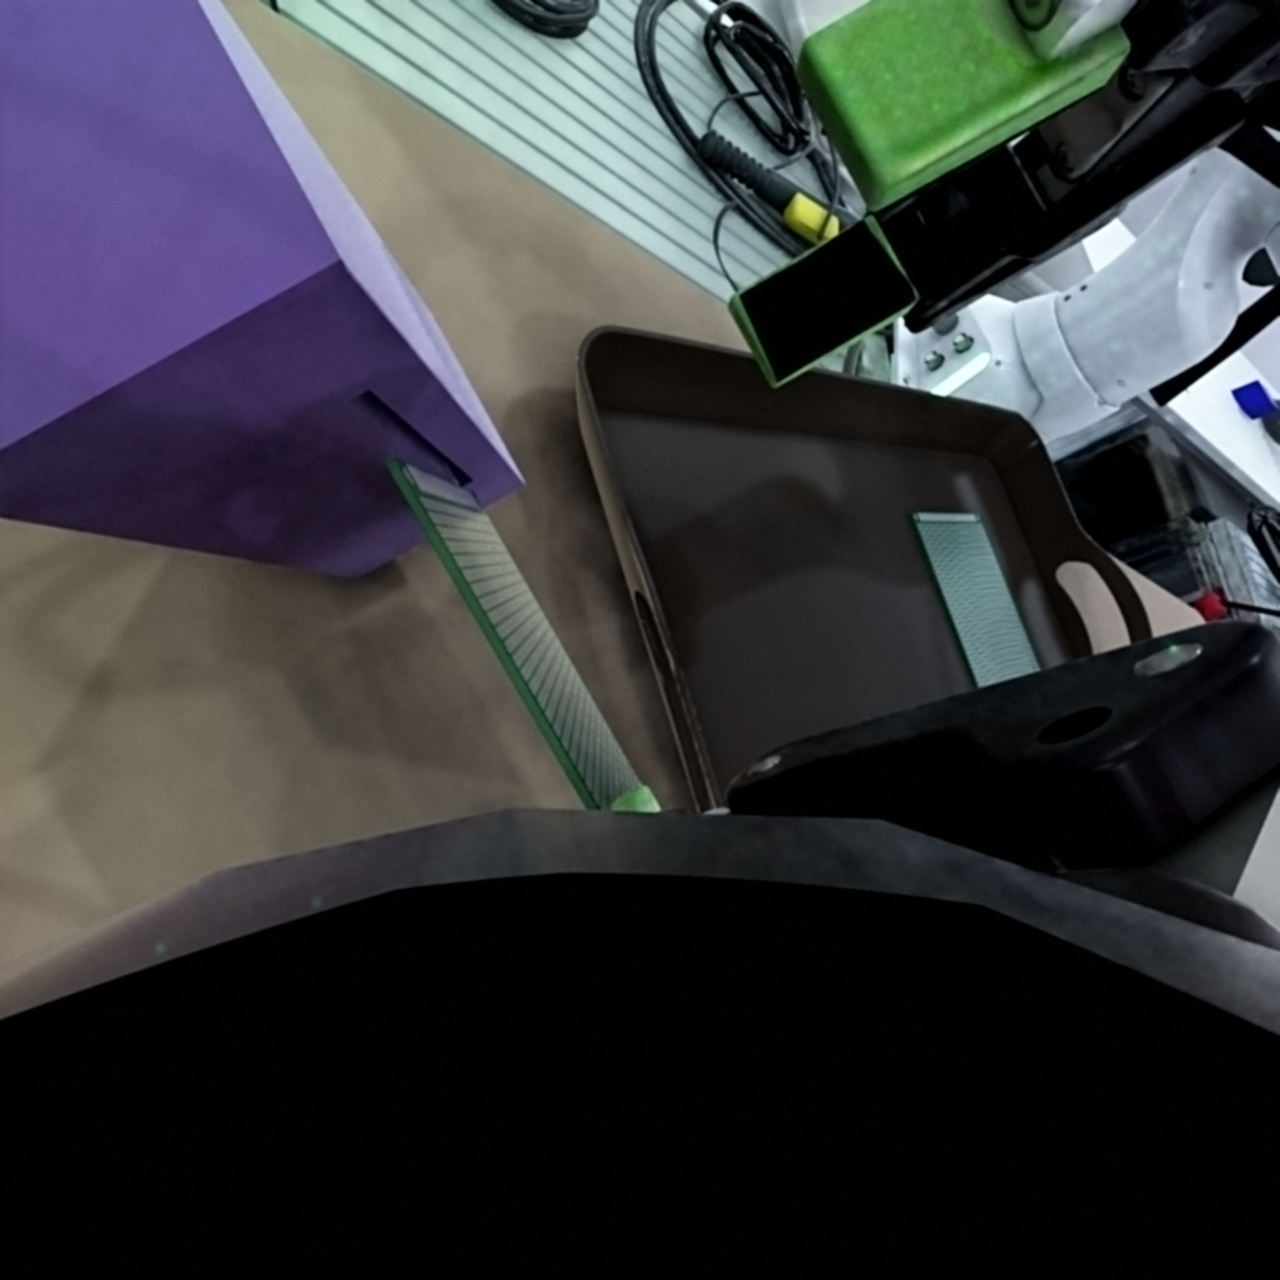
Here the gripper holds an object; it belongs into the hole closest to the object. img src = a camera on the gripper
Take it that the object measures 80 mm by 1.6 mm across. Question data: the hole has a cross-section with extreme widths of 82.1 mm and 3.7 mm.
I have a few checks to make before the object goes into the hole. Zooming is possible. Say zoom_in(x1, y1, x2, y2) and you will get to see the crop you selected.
zoom_in(170, 90, 920, 840)
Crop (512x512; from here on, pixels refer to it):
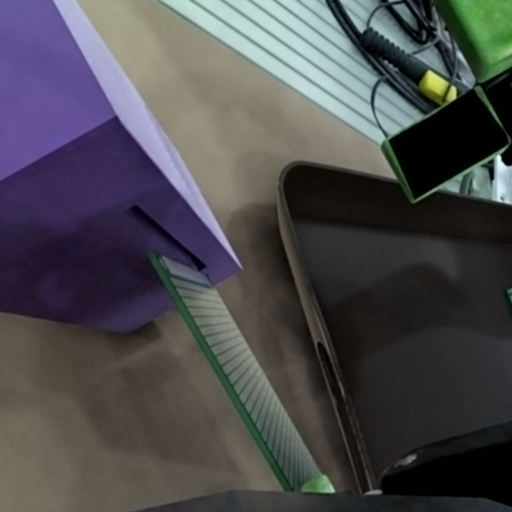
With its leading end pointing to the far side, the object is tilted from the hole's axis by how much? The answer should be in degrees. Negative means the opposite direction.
-6
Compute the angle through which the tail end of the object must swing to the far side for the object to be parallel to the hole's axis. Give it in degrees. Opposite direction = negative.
-6
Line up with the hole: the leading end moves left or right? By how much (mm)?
right, 1 mm
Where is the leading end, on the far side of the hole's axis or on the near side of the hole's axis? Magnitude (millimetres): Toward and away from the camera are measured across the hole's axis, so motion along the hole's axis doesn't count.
near side, 6 mm
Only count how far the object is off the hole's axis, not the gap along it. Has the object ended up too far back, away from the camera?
No
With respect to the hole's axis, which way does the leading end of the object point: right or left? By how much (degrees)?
left, 1 degree
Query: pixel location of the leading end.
[183, 266]
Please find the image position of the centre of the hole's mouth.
[174, 246]
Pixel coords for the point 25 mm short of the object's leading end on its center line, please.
[228, 342]
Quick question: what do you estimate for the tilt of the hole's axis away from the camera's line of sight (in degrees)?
73 degrees
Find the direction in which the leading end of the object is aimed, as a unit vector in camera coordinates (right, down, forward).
[-0.49, -0.87, -0.11]
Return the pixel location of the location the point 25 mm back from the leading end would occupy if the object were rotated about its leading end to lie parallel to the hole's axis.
[226, 343]
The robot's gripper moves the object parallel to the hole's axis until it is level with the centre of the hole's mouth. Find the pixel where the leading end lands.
[169, 241]
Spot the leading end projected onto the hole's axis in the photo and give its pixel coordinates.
[188, 270]
